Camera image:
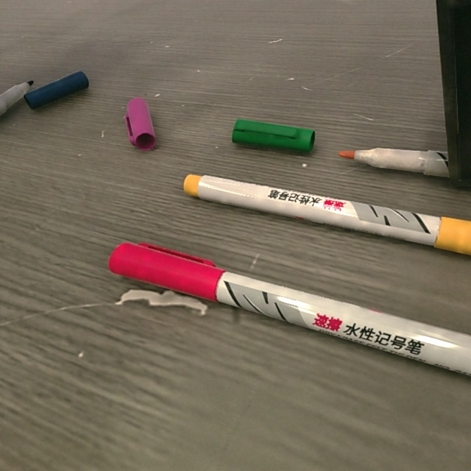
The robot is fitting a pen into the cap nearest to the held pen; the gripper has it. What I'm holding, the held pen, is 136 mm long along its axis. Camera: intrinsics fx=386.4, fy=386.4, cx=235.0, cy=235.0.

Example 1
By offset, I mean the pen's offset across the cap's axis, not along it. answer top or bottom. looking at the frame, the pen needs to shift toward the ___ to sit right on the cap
top
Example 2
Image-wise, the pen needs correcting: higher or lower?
Higher
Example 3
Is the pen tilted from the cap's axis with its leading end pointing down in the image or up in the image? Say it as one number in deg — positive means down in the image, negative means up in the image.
3
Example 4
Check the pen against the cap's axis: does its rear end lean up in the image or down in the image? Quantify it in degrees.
up, 3 degrees
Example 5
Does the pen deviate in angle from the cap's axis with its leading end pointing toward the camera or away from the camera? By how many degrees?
toward, 3 degrees
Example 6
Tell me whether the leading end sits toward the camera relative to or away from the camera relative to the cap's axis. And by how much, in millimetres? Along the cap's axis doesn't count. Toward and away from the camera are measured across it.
Hard to tell from this view: probably between 10 mm toward and 0 mm. I'd look again from closer, or from another side.
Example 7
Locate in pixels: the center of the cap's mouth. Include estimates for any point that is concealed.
(312, 141)
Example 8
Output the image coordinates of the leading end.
(338, 153)
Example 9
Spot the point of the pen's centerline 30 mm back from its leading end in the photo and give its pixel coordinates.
(409, 160)
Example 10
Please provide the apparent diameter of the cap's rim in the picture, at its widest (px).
20 px
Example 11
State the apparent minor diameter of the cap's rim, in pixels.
4 px
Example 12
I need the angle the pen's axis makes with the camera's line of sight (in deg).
84 degrees
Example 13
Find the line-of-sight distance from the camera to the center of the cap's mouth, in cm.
19.2 cm
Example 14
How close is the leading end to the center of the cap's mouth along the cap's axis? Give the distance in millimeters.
14 mm
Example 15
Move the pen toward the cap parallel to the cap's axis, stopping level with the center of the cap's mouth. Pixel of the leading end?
(308, 149)
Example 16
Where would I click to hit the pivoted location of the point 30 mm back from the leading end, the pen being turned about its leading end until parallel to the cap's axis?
(409, 164)
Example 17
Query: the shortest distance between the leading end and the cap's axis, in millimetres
7 mm
